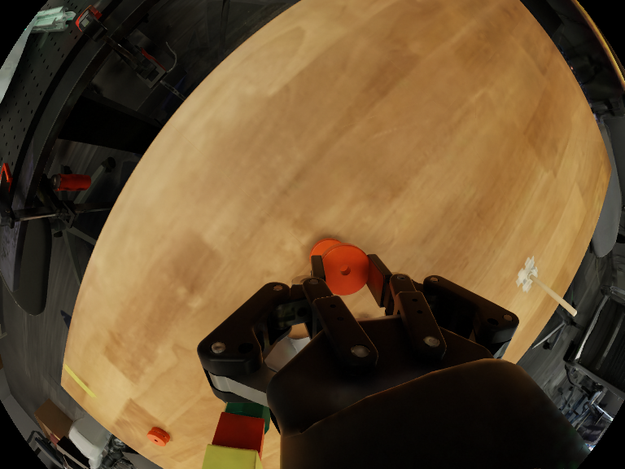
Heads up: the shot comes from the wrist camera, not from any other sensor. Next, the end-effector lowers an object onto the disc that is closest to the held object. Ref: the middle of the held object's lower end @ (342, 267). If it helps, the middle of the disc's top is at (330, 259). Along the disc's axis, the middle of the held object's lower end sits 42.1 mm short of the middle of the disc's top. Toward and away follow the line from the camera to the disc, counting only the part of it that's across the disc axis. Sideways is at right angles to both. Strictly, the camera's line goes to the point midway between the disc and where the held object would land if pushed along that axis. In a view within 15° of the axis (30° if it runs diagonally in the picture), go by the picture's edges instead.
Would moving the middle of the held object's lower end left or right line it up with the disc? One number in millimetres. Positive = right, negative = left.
-6.3
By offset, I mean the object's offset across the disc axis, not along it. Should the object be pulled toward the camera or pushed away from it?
pushed
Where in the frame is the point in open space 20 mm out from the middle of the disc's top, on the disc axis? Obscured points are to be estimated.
(333, 265)
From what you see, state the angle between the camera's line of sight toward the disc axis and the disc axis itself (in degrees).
16°
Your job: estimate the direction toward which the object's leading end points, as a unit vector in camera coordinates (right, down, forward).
[-0.05, -0.15, 0.99]
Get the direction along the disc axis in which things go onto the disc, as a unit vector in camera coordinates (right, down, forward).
[-0.04, -0.15, 0.99]
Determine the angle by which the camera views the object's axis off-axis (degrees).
19°
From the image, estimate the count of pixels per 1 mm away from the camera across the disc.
1.1
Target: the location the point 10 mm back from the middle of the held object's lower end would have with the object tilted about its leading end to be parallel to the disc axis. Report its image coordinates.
(345, 271)
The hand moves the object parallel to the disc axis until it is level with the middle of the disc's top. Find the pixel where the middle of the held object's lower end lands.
(335, 253)
